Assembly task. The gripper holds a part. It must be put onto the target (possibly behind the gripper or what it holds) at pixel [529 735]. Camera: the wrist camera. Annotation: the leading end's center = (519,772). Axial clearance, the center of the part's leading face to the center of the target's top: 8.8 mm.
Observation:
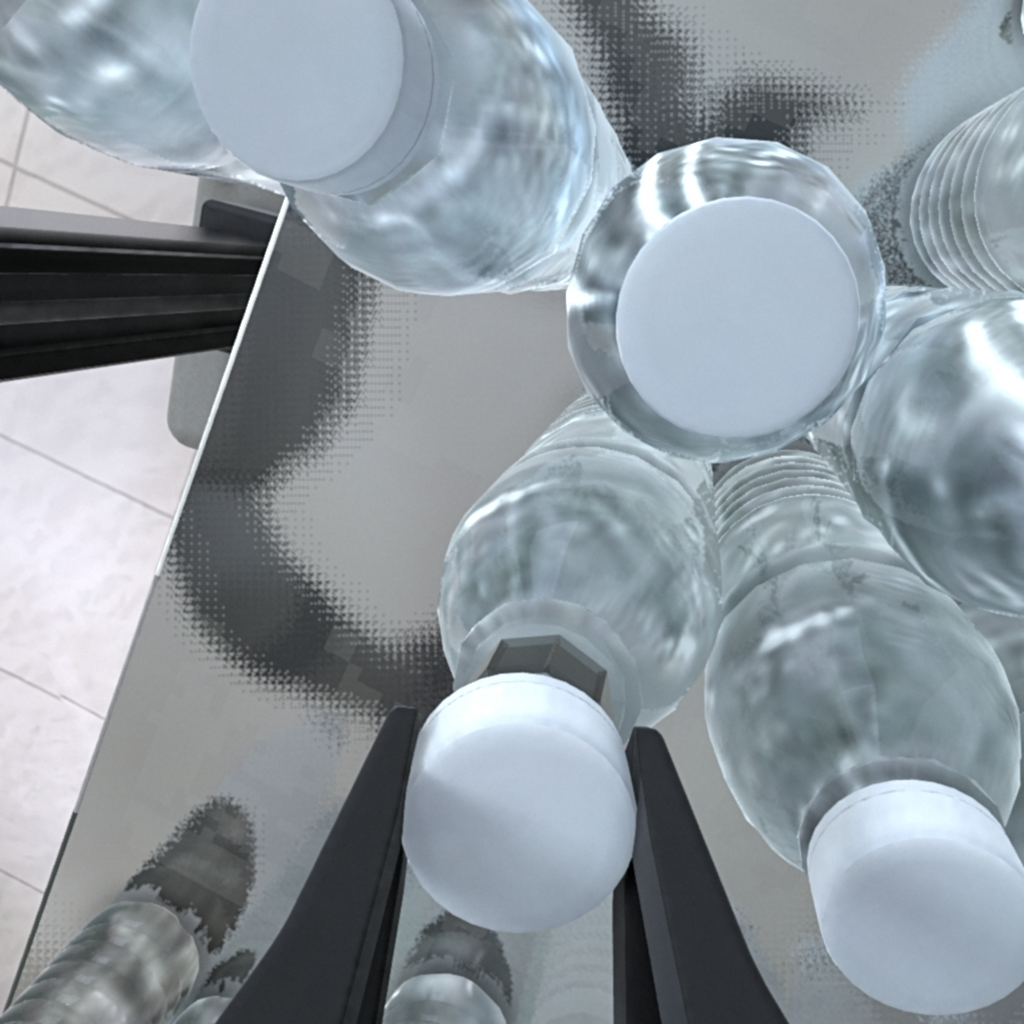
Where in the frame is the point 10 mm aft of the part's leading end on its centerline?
(518,813)
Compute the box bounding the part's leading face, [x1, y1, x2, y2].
[411, 671, 626, 867]
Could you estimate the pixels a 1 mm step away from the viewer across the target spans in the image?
6.3
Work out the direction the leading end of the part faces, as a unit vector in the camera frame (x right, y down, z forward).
[0.01, -0.21, 0.98]
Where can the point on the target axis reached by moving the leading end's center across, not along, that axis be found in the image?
(517,768)
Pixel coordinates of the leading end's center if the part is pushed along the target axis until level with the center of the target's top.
(530,739)
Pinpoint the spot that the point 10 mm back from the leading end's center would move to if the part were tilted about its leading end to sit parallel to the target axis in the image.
(503,815)
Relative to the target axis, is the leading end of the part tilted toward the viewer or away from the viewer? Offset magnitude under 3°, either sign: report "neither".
Away
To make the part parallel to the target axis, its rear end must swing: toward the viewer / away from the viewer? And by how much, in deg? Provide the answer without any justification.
5° away
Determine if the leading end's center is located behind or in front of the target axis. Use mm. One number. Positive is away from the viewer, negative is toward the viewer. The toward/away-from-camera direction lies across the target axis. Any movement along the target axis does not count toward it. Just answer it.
0.5
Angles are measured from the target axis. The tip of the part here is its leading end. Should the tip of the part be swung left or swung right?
It should be swung right.
